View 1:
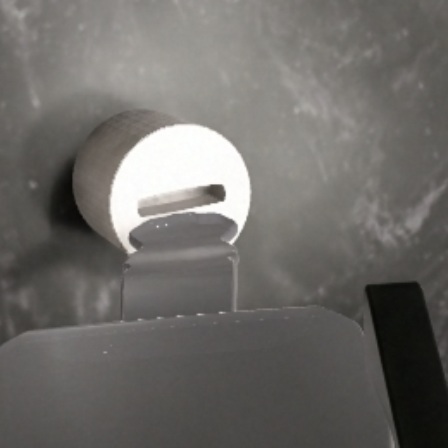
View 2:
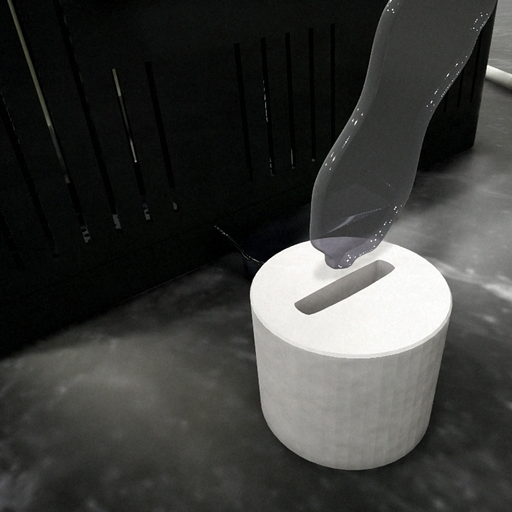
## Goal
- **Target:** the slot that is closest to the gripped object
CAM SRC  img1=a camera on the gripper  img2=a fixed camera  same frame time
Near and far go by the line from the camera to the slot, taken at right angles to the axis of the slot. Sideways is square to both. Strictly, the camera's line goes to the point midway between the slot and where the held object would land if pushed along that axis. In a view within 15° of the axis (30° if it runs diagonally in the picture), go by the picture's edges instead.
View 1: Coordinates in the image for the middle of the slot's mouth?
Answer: [181, 199]
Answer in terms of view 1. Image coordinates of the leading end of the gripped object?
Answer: [183, 217]
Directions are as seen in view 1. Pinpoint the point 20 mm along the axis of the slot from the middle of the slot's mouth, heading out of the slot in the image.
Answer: [211, 215]
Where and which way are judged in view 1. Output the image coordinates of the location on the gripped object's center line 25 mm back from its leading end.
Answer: [182, 234]
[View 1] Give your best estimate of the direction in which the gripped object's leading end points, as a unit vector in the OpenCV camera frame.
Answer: [0.13, -0.12, 0.98]
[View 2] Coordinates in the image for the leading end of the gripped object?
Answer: [336, 267]
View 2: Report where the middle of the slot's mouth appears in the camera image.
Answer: [347, 285]
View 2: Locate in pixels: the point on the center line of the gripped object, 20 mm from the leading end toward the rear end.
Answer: [372, 181]
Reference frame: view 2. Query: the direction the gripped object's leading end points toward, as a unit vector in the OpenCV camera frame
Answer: [-0.29, 0.86, 0.41]
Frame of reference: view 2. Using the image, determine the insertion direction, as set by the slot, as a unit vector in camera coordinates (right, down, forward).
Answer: [0.09, 0.83, 0.56]
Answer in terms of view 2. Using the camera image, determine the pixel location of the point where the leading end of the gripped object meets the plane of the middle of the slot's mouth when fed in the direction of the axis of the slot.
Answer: [335, 275]
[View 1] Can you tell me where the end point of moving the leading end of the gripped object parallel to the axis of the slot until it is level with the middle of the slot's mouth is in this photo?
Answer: [180, 215]
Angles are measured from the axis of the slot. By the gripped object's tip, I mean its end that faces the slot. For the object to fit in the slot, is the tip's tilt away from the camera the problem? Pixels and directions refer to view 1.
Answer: Yes
